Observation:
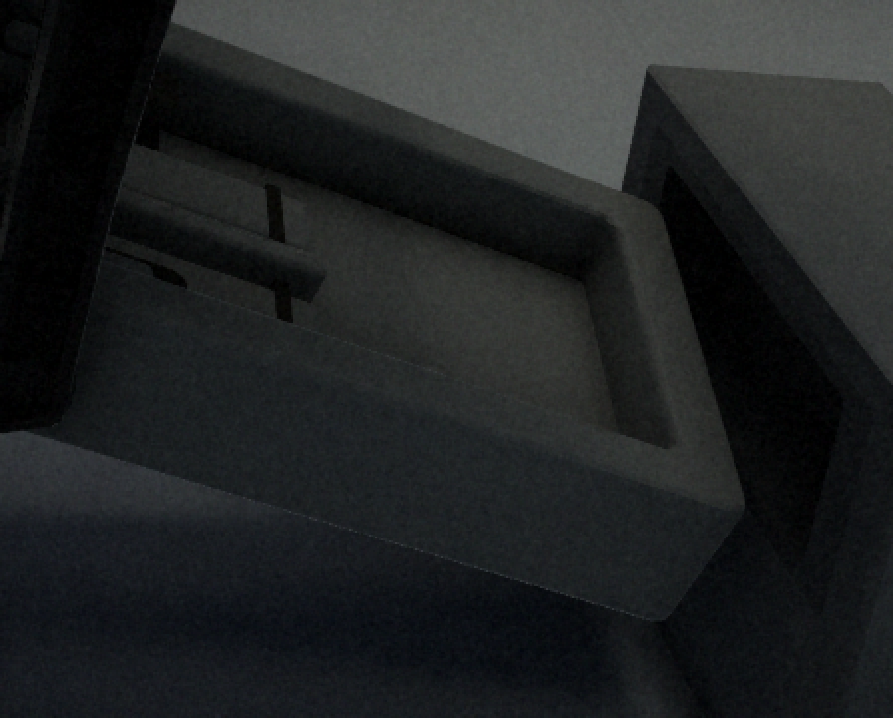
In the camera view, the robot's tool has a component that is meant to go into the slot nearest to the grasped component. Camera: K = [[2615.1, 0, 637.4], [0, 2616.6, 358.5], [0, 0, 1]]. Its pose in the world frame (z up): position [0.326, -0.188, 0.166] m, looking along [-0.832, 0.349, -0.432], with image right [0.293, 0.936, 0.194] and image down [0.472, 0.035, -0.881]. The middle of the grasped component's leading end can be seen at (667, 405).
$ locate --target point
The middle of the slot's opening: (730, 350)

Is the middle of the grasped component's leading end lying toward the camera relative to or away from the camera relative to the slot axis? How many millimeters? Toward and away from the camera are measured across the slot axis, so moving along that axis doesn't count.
away, 5.4 mm

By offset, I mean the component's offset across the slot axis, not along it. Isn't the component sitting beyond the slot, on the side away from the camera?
Yes

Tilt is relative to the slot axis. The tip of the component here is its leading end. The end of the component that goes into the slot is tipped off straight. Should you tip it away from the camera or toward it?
toward

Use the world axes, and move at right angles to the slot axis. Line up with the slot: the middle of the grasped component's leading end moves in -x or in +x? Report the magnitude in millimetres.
+x, 1.7 mm

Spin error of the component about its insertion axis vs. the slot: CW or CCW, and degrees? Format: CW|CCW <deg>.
CW 11

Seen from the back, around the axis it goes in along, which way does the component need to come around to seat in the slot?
Counterclockwise

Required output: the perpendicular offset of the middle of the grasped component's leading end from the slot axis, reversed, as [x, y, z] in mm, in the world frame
[1.7, 0.0, 8.4]

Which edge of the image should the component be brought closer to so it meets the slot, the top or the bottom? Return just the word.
top

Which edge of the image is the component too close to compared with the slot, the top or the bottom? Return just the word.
bottom

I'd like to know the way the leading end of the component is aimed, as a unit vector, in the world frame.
[0.05, 0.96, -0.28]

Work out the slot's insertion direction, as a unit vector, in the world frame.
[0.00, 1.00, 0.00]

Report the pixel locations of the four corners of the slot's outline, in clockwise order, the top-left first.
(668, 161), (845, 400), (801, 566), (636, 309)

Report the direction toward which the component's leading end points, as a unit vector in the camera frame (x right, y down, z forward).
[0.86, 0.30, 0.41]

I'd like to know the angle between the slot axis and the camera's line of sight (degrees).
68 degrees

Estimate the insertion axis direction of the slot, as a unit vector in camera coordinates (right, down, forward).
[0.94, 0.03, 0.35]

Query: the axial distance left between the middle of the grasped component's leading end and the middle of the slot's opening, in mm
5.5 mm

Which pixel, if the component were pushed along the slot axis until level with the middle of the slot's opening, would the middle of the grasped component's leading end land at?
(711, 406)
